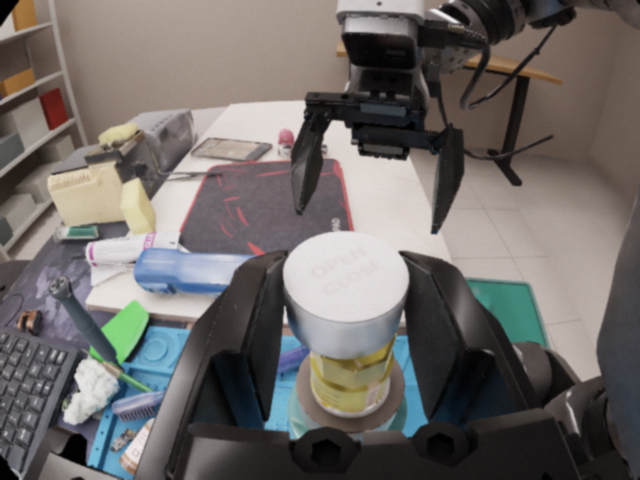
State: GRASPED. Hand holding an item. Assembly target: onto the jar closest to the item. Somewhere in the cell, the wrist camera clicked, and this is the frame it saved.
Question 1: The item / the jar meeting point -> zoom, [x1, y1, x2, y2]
[250, 260, 440, 450]
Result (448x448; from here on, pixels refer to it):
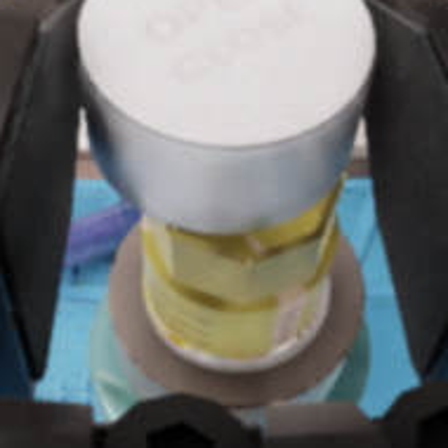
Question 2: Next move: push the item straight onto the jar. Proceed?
No. Move the item 3.9 mm right and 4.0 mm away from the camera. Then push it straight on.
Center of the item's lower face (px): (221, 117)
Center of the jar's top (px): (245, 175)
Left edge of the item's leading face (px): (88, 106)
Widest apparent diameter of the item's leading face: 268 px
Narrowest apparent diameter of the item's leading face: 210 px
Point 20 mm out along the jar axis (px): (253, 90)
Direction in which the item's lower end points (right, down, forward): [0.01, 0.77, 0.64]
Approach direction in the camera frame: [0.02, 0.77, 0.64]
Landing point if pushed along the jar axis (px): (217, 196)
